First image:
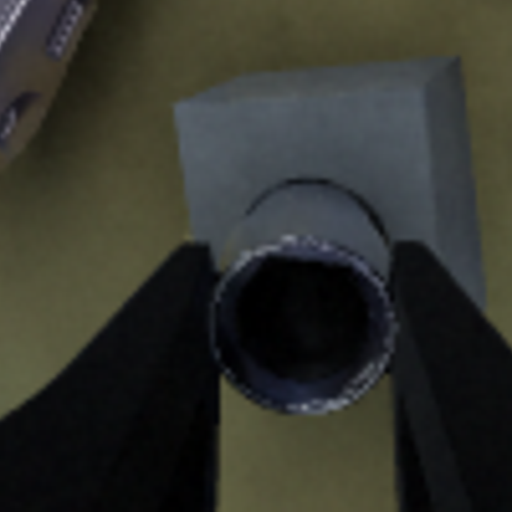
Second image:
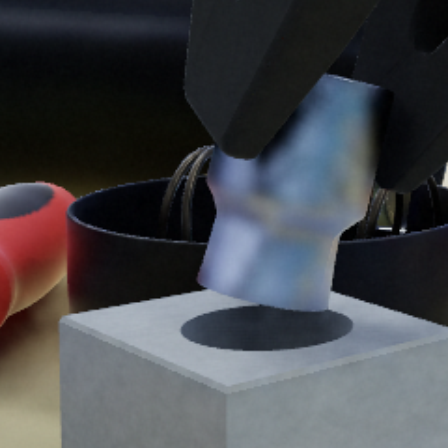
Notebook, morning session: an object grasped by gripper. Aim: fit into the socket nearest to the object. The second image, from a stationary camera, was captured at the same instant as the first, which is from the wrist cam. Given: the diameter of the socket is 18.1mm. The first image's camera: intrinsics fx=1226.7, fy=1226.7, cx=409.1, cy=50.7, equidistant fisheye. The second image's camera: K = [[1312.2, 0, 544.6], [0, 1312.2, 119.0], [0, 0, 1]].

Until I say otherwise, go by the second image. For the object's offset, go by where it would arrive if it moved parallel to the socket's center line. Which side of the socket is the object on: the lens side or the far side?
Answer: the far side

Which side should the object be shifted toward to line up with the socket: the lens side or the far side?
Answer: the lens side

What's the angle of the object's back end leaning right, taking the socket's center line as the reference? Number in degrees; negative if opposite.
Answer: 13.5

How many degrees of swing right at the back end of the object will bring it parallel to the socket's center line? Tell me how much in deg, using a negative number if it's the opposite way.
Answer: -13.5

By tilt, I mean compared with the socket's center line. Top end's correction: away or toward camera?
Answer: toward

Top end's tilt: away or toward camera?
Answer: away

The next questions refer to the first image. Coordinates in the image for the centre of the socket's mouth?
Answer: x=313, y=256

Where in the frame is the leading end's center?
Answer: x=309, y=245

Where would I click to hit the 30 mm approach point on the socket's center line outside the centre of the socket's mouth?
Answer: x=218, y=352

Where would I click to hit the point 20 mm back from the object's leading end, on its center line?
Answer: x=303, y=310

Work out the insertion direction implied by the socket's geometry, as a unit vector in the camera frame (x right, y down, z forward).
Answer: [0.21, -0.13, 0.97]

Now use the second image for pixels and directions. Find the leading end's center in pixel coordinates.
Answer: x=262, y=295

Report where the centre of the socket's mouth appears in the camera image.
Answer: x=268, y=326

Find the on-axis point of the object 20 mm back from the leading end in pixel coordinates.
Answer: x=306, y=115

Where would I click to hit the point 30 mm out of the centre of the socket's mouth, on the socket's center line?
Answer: x=268, y=46

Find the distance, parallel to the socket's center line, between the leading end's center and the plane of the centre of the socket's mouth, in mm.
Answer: 3 mm

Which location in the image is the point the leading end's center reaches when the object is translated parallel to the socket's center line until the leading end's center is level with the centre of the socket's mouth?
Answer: x=262, y=321

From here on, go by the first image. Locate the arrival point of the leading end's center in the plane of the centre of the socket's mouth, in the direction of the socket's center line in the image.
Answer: x=317, y=238

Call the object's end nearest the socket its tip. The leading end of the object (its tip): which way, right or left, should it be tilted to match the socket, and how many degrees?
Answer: Right, 14.8°

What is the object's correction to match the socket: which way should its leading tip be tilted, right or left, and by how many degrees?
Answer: Right, 14.8 degrees

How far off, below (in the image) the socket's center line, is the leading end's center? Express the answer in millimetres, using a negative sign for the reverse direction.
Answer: -2

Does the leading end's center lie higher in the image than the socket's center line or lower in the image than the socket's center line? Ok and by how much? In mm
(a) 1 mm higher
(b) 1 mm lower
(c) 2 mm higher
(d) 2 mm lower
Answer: c
